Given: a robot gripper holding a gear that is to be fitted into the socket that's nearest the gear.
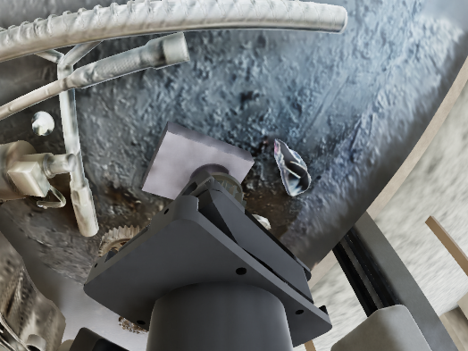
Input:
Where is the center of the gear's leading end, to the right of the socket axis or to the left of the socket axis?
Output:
Right
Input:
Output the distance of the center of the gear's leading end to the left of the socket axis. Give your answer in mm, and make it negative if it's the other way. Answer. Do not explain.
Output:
-6.5
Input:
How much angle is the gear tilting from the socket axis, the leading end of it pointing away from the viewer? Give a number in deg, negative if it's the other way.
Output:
-1
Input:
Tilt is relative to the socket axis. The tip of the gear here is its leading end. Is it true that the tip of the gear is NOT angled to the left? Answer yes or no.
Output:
yes
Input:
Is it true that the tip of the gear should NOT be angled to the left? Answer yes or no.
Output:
no
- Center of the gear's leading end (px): x=221, y=188
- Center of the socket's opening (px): x=210, y=181
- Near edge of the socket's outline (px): x=206, y=164
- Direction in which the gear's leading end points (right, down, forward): [0.17, -0.59, 0.79]
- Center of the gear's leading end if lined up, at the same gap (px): x=211, y=188
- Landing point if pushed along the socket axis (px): x=219, y=181
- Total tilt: 22 deg
